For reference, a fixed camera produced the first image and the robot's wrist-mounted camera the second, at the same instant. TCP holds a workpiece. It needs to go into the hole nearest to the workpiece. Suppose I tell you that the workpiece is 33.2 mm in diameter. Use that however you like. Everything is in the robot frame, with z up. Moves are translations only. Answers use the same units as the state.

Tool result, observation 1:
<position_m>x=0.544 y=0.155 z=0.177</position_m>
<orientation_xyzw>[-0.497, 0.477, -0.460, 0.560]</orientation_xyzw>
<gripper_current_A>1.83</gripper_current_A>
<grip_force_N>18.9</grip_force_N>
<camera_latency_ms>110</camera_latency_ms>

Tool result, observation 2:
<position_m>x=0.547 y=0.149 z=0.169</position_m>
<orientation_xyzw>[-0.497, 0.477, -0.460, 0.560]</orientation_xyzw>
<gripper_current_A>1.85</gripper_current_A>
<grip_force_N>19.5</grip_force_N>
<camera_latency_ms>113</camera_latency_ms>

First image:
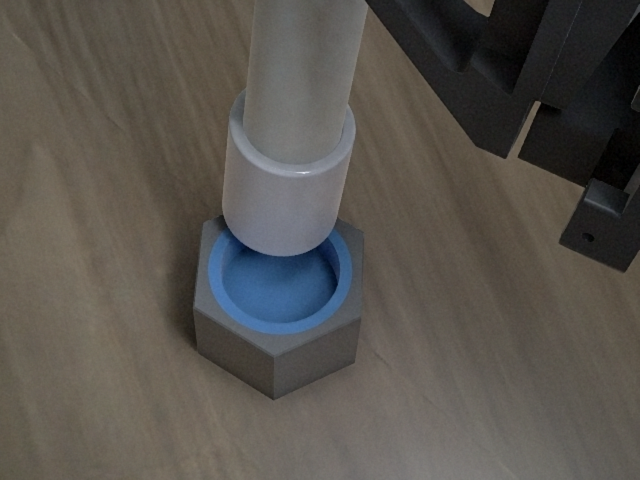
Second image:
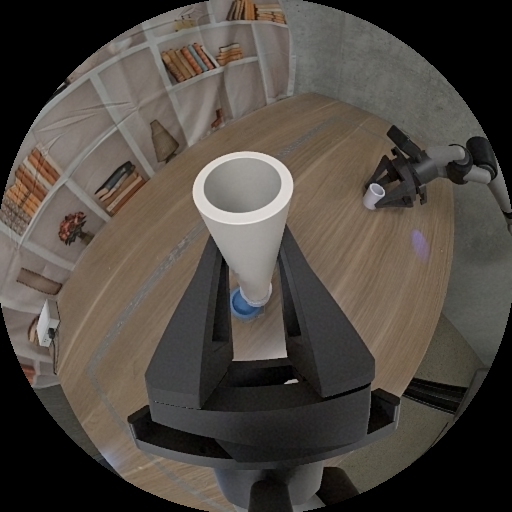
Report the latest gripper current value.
1.85 A
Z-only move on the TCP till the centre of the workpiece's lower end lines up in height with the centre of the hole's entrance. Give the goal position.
x=0.547 y=0.149 z=0.165
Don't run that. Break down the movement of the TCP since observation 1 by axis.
x=0.003 y=-0.006 z=-0.008
